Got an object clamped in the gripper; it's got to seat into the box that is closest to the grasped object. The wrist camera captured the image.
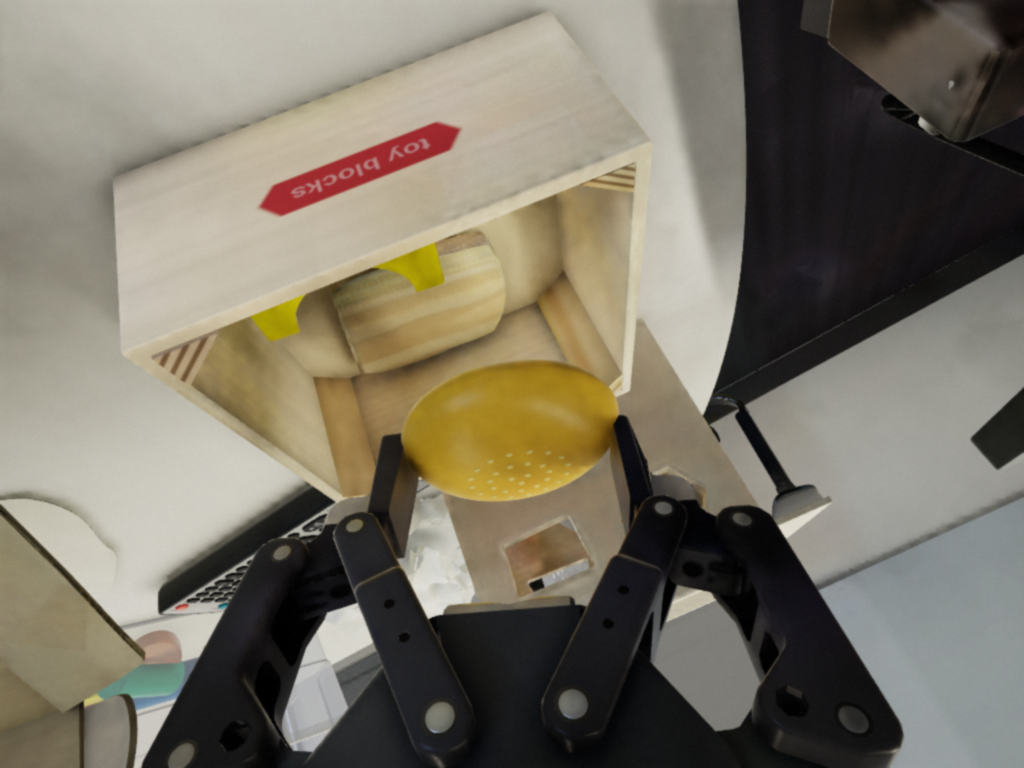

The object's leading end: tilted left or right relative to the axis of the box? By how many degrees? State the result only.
right, 11 degrees
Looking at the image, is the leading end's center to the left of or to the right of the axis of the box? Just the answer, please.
right
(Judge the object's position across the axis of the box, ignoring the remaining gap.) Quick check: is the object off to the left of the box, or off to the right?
It's off to the right.
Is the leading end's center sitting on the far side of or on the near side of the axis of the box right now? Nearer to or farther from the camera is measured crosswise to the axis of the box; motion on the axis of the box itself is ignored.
far side
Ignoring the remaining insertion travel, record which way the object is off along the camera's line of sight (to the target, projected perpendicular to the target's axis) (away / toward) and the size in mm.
Away, 12 mm
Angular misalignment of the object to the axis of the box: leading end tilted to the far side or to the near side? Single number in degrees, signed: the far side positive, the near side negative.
6
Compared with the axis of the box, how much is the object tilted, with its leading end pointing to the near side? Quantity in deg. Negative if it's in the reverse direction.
-6
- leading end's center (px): (509, 421)
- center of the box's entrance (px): (456, 378)
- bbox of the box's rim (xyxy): [147, 161, 636, 503]
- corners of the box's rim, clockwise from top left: (147, 356), (636, 161), (622, 390), (352, 503)
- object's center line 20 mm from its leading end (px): (519, 474)
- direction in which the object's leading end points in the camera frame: [-0.16, -0.81, 0.56]
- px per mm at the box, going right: 3.0
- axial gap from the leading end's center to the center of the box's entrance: 16 mm
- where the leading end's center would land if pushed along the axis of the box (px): (492, 382)
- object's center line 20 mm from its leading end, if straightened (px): (532, 473)
